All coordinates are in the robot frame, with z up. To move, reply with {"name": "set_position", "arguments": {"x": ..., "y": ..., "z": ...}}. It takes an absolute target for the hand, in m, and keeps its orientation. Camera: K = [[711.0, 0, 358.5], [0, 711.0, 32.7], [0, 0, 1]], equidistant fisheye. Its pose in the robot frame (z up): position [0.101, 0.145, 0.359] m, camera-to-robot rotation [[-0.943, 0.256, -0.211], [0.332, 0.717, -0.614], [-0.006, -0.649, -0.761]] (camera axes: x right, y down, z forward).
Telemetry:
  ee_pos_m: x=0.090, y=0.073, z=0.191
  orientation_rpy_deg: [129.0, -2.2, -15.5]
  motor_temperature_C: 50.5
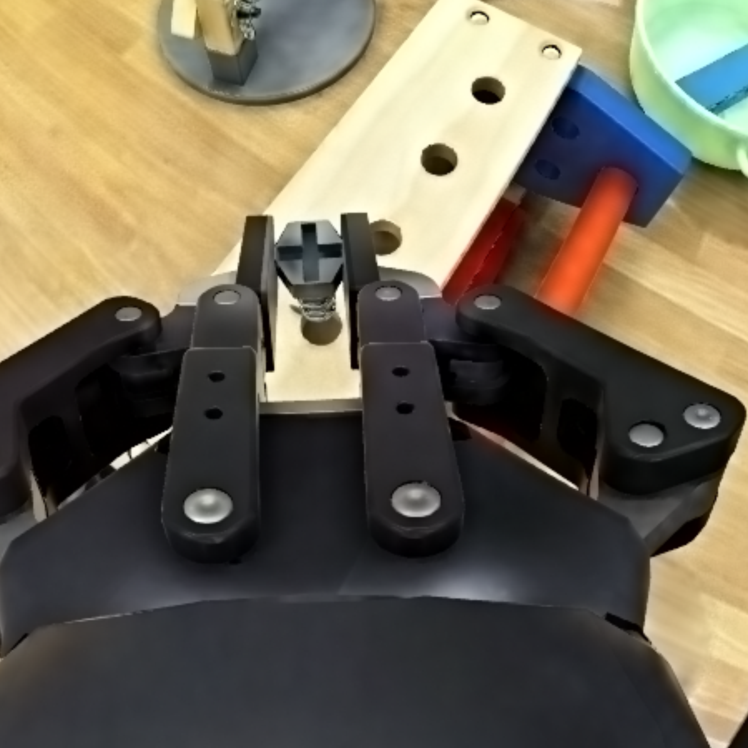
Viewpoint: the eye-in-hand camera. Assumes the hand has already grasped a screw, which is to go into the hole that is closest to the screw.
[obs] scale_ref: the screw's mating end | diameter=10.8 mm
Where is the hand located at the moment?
x=0.090, y=0.073, z=0.191
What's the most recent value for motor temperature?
50.5 C
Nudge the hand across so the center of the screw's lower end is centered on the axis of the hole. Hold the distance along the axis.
{"name": "set_position", "arguments": {"x": 0.090, "y": 0.069, "z": 0.191}}
